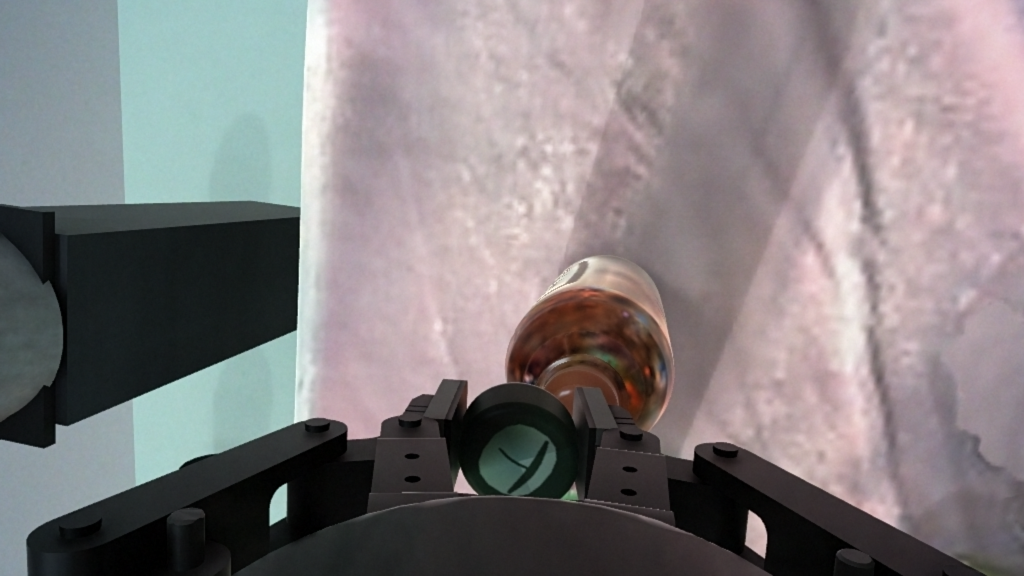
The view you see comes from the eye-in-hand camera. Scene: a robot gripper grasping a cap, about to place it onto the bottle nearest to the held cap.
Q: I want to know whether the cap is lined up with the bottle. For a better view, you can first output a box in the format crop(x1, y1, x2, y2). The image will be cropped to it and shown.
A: crop(450, 300, 680, 530)
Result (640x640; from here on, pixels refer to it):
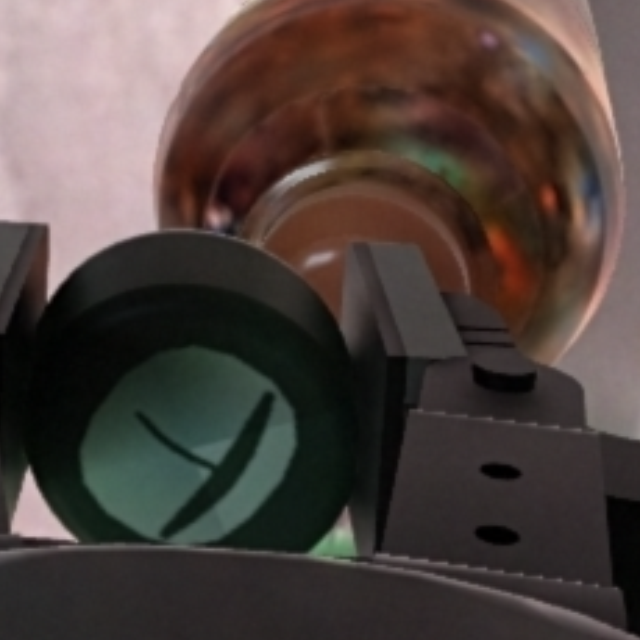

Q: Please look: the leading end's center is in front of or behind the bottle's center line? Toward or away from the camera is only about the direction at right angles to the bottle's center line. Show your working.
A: Leading end at [190, 366], bottle at [352, 320]
Gap along the axis ≈ 36.4 mm
Pushed straight on, it lands at [243, 252]
Its miss has a component of 25.9 px toward the viewer
Scale that way ≈ 8.17 px/mm
Offset = 25.9 / 8.17 = 3.2 mm
Answer: in front

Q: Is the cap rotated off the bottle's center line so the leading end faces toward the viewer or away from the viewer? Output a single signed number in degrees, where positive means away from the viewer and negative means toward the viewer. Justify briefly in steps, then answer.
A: Leading end at [190, 366]
10 mm back along its center line: [188, 416]
If it were straight, that would be at [172, 405]
The difference has a component of 5.1 px away from the viewer
At about 10.19 px/mm, that's 5.1 / 10.19 = 0.5 mm
Its back end leans asin(0.5 / 10) = 3° that way, so its leading end points toward the viewer
Answer: -3

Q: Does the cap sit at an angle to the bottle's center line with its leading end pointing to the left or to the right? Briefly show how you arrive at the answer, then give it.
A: Leading end at [190, 366]
10 mm back along its center line: [188, 416]
If it were straight, that would be at [172, 405]
The difference has a component of 18.0 px to the right
At about 10.94 px/mm, that's 18.0 / 10.94 = 1.6 mm
Its back end leans asin(1.6 / 10) = 9° that way, so its leading end points to the left
Answer: left

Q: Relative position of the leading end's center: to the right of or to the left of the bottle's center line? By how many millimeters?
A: left, 14.5 mm

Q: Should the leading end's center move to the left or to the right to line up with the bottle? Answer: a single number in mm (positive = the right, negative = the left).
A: 14.5
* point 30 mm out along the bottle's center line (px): [328, 421]
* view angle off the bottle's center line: 20°
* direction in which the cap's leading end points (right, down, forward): [0.04, -0.24, 0.97]
